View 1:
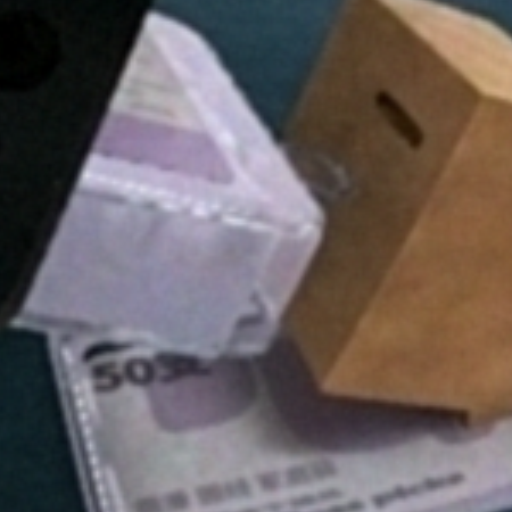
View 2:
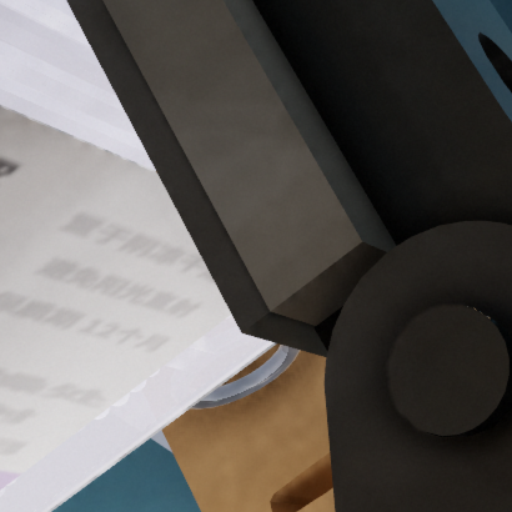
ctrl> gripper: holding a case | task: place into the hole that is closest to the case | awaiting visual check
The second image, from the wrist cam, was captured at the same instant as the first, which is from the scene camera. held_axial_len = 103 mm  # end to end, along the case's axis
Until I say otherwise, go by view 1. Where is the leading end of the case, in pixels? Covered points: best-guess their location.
[353, 181]
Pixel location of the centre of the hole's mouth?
[398, 118]
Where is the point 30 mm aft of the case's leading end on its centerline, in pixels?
[148, 134]
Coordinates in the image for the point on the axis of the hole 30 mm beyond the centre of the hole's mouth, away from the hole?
[196, 62]
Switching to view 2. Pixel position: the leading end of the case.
[272, 374]
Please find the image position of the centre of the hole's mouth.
[328, 471]
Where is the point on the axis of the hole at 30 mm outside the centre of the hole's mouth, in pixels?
[139, 442]
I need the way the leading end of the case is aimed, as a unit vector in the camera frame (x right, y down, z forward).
[0.51, 0.17, 0.84]
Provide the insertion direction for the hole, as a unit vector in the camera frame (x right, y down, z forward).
[0.51, 0.15, 0.85]
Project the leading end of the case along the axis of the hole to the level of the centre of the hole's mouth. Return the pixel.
[281, 376]
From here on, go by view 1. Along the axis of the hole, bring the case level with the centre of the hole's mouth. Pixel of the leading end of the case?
[364, 183]
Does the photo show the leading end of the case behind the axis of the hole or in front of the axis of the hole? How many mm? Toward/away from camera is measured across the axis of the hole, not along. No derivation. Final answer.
Behind, 4.0 mm
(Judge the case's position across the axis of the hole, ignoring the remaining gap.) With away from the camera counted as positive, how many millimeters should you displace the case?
-4.0 mm
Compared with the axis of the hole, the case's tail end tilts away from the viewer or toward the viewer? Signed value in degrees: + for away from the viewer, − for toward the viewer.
1
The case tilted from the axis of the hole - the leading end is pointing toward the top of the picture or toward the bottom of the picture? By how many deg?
Up, 1°
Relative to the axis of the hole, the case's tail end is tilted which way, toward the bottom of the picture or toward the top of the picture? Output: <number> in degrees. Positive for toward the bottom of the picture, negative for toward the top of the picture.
1
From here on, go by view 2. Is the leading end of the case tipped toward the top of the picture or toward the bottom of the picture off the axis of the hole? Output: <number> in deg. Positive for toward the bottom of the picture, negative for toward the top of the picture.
1
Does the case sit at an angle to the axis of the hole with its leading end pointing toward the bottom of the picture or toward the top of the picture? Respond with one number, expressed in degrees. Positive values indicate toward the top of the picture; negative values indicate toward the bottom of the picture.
-1
